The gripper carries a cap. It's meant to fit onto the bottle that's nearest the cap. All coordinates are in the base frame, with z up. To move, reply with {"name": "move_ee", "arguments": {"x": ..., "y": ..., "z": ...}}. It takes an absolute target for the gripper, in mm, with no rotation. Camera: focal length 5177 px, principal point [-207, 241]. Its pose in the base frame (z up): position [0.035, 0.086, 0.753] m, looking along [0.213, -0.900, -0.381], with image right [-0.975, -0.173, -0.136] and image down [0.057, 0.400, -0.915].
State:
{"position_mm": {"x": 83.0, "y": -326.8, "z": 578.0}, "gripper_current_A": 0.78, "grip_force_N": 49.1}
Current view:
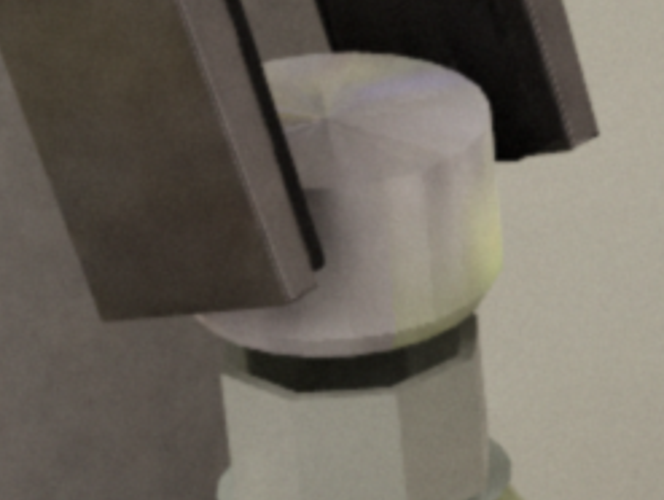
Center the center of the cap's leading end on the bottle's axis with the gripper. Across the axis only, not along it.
{"name": "move_ee", "arguments": {"x": 82.1, "y": -322.8, "z": 578.0}}
